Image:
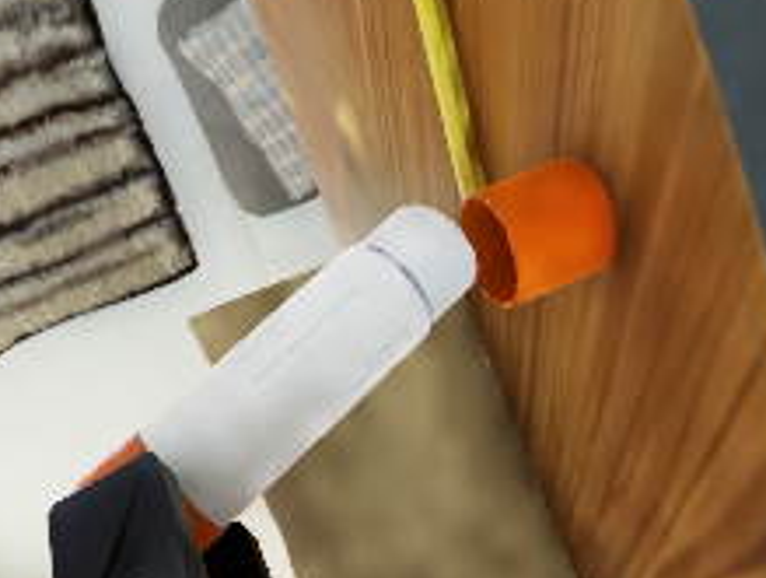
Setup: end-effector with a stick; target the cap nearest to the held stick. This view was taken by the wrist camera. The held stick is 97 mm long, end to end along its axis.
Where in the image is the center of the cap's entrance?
(488, 251)
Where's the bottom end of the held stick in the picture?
(439, 243)
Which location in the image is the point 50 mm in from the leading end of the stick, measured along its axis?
(288, 387)
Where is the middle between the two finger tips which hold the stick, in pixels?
(164, 521)
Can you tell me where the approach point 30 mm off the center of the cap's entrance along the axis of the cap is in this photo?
(368, 301)
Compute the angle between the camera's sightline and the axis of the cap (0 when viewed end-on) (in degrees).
68°
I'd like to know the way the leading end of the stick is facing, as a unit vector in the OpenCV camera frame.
[0.71, -0.68, 0.16]
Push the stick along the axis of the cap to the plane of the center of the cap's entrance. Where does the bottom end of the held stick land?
(475, 228)
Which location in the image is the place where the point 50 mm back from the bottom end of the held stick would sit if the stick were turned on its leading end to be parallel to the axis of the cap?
(243, 323)
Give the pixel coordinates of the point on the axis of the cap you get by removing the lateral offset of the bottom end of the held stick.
(452, 266)
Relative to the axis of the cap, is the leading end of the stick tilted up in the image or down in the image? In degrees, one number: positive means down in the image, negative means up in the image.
-20
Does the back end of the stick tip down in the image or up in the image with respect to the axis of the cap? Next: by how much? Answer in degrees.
down, 20°
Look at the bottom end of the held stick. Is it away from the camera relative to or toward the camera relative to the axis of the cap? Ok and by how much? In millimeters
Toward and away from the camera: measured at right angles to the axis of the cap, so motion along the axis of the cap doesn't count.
away, 2.9 mm
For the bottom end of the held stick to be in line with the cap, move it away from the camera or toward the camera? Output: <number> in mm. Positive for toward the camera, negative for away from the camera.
2.9
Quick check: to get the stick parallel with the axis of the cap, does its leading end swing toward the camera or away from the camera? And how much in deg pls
toward, 13°
